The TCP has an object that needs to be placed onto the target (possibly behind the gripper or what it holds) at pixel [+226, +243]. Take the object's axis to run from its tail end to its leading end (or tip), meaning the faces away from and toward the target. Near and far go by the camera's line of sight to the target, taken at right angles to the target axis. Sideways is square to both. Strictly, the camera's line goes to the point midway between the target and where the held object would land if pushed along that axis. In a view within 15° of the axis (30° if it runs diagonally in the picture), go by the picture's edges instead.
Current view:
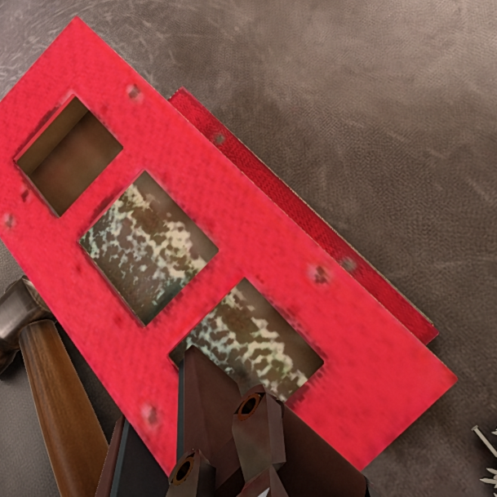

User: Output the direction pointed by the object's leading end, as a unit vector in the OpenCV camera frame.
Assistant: [0.36, 0.22, 0.90]

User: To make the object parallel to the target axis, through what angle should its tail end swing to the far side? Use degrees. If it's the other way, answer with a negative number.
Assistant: 7

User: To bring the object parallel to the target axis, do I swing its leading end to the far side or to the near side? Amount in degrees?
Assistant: near side, 7°

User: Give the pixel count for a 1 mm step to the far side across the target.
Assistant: 1.9

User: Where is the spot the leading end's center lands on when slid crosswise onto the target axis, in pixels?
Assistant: [186, 216]

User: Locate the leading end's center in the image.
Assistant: [185, 256]

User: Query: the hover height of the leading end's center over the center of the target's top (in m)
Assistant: 0.0473 m

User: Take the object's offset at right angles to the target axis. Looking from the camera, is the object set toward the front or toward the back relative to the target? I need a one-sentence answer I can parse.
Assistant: It is set toward the front.

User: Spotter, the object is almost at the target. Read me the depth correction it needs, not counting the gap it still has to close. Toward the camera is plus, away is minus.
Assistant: -8.9 mm

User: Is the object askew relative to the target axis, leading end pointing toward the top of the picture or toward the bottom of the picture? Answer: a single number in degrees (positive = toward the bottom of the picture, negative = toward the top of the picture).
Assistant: -4

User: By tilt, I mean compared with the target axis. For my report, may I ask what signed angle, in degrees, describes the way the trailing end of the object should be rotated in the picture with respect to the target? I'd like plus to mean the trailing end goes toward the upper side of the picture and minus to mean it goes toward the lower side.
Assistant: +4°

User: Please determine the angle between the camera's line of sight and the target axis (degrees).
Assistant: 25°

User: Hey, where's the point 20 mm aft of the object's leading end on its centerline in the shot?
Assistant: [165, 250]

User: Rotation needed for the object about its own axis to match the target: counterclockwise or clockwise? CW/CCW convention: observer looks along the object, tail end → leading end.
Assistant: clockwise

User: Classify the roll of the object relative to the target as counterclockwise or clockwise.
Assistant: counterclockwise

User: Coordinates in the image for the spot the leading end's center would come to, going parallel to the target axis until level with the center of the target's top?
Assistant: [225, 277]

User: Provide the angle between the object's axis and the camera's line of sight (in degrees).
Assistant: 22°
